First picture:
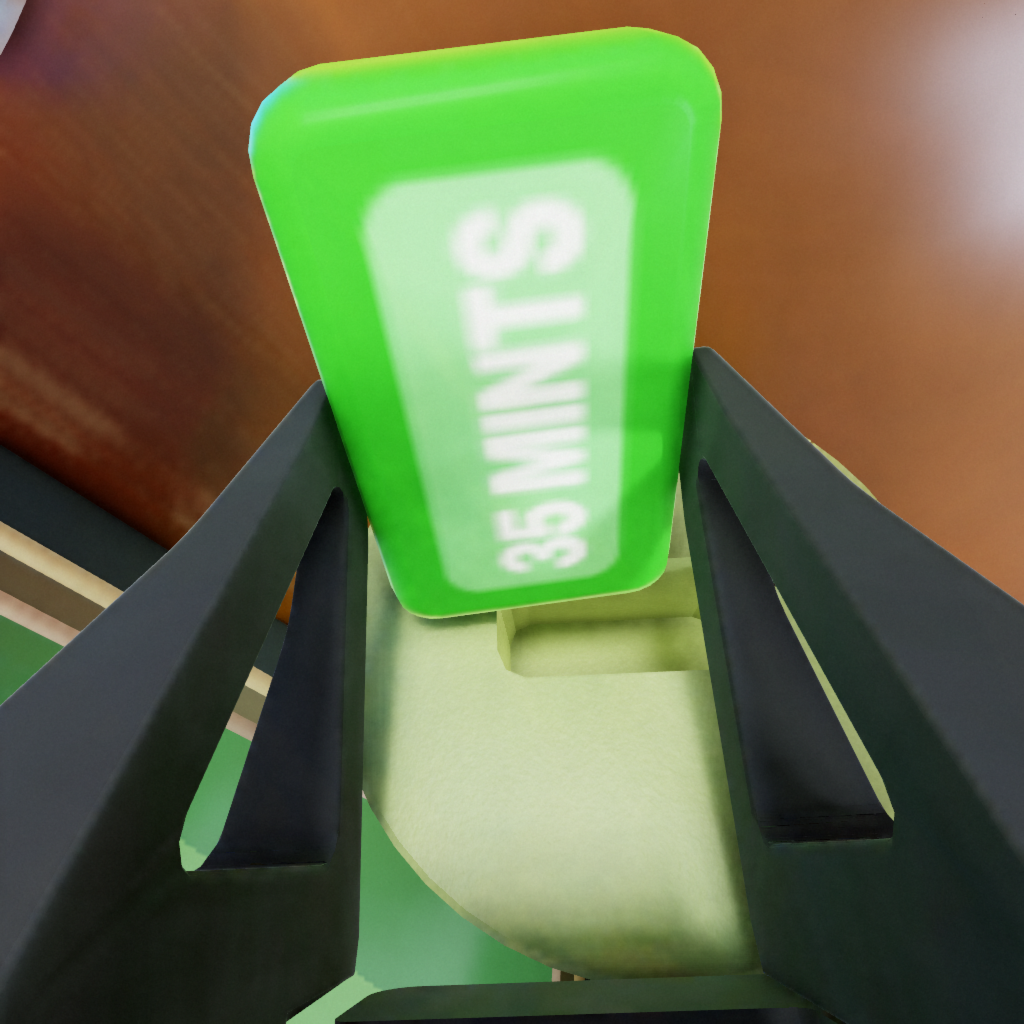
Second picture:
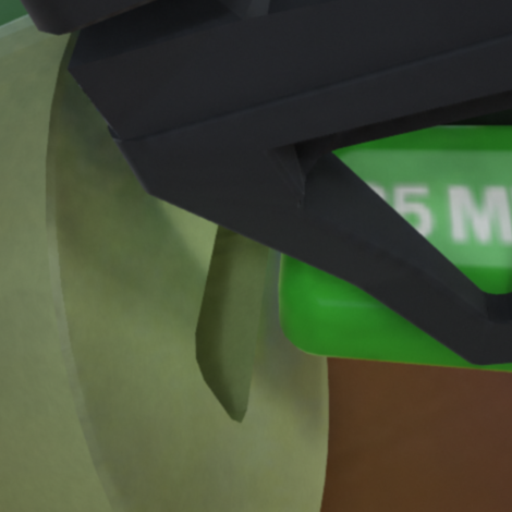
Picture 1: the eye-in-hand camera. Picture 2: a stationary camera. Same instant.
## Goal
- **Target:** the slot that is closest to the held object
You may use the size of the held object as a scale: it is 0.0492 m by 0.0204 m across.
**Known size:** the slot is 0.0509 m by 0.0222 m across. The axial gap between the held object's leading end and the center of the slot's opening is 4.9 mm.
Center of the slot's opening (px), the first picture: (630, 614)
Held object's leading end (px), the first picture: (530, 574)
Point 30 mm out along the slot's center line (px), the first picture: (650, 546)
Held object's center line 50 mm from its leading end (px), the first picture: (504, 327)
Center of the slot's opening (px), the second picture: (238, 282)
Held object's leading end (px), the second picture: (284, 233)
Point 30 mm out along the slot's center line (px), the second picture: (408, 254)
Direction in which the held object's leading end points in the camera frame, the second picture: [-0.97, -0.05, 0.26]
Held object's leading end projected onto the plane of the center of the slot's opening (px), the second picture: (261, 237)
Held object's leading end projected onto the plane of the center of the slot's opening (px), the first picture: (531, 584)
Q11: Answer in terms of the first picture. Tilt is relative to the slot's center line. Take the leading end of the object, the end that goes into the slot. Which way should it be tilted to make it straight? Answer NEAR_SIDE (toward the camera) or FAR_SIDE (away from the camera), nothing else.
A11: FAR_SIDE
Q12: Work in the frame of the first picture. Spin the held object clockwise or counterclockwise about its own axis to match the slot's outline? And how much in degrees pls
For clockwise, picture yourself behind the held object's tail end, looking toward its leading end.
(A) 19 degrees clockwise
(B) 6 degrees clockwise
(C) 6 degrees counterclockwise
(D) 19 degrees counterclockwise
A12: B
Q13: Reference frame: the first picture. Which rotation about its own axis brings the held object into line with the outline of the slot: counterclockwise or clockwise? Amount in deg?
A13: Clockwise, 6 degrees
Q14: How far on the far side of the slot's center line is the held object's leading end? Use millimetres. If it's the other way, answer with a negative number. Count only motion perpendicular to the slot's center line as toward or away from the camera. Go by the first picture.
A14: 4.1
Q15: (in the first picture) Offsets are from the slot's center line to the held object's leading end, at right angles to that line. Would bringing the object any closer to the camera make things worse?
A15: No
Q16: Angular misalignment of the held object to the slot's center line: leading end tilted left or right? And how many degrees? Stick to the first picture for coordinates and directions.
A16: Right, 4 degrees
